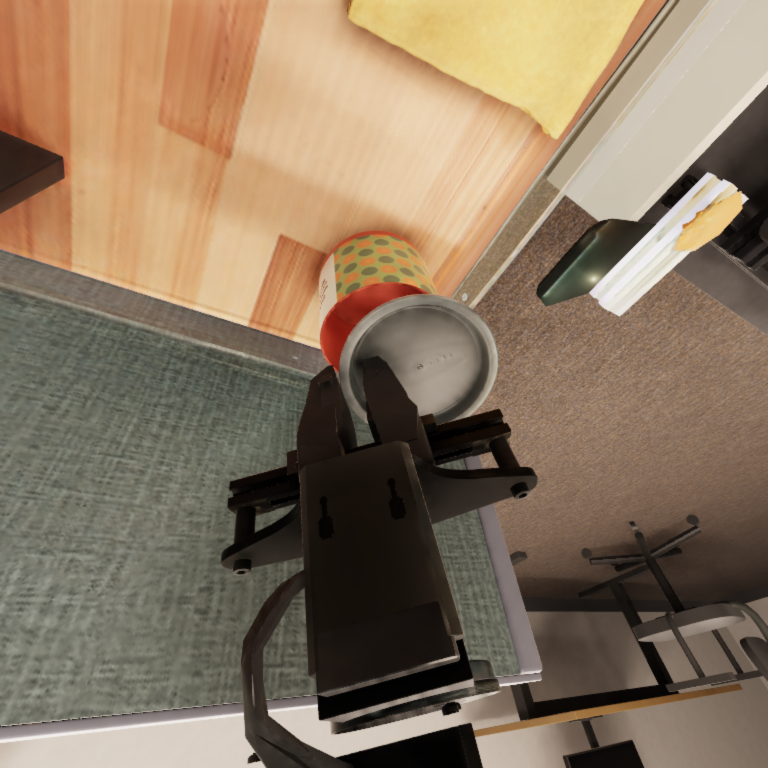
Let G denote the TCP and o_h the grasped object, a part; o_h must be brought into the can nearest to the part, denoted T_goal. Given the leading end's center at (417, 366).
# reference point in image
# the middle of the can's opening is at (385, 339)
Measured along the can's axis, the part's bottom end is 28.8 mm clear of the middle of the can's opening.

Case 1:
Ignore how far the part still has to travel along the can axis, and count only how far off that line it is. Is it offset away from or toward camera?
Toward
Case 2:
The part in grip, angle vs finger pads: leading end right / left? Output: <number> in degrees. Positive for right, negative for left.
4
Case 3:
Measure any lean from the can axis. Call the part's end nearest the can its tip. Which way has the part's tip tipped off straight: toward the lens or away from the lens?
Away from the lens, by 16°.
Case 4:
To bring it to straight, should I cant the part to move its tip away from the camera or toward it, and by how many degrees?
Tip toward the camera, 16°
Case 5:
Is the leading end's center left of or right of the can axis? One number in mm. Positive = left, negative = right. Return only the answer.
-11.5
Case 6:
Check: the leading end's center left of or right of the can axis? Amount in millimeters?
Right, 11.5 mm
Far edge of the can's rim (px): (396, 381)
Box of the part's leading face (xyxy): [351, 303, 481, 419]
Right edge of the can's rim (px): (446, 324)
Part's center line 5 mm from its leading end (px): (418, 371)
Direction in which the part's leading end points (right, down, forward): [-0.07, -0.50, 0.86]
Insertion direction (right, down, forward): [-0.13, -0.71, 0.69]
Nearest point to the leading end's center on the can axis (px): (393, 380)
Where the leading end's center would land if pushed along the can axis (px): (405, 325)
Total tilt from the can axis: 16°
